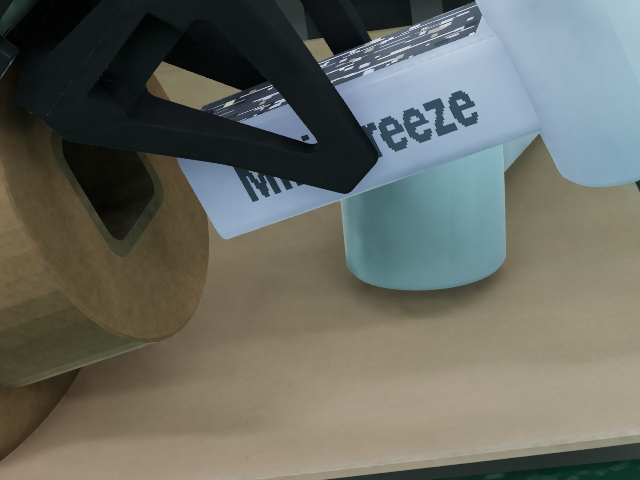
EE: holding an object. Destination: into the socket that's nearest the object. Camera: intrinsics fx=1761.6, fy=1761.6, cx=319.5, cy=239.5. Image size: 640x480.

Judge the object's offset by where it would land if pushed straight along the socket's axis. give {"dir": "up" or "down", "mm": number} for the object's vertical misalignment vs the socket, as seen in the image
{"dir": "down", "mm": 11.4}
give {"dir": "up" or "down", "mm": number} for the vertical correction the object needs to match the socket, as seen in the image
{"dir": "up", "mm": 11.4}
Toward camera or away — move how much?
4.2 mm toward the camera.
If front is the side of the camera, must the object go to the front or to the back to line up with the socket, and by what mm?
To the front, 4.2 mm.
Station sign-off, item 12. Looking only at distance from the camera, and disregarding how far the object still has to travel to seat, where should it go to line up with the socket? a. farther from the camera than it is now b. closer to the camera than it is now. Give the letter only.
b
